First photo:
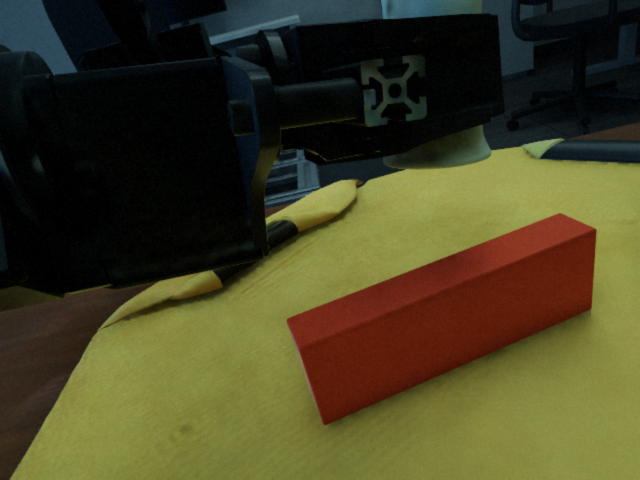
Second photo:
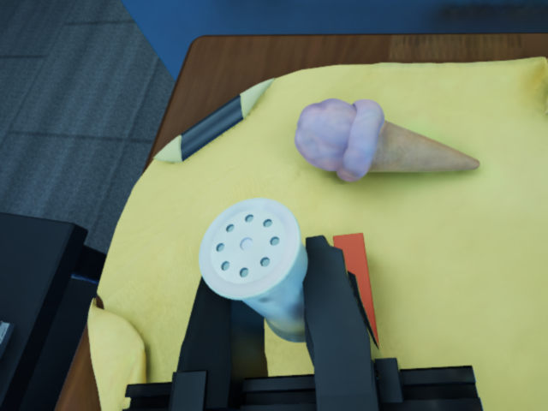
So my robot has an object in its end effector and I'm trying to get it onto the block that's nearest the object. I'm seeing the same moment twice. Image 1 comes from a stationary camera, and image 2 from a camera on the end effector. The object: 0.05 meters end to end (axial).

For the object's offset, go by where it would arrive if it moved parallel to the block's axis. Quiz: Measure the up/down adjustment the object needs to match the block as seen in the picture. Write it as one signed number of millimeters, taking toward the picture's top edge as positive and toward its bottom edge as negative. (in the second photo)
-11.0 mm

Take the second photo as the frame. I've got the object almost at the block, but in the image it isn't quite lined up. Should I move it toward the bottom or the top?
bottom

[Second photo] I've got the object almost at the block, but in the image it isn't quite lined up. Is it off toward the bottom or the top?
top

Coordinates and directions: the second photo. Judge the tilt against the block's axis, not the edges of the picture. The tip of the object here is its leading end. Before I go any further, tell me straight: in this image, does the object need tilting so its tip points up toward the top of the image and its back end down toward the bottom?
Yes

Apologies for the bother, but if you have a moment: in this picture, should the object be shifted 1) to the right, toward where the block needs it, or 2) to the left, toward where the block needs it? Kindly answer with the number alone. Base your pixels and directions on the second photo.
1

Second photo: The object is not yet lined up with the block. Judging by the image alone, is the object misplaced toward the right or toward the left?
Toward the left

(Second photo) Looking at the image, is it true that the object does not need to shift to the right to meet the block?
No

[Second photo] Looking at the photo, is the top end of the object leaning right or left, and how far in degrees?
Left, 7°

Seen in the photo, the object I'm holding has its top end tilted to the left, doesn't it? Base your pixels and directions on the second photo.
Yes
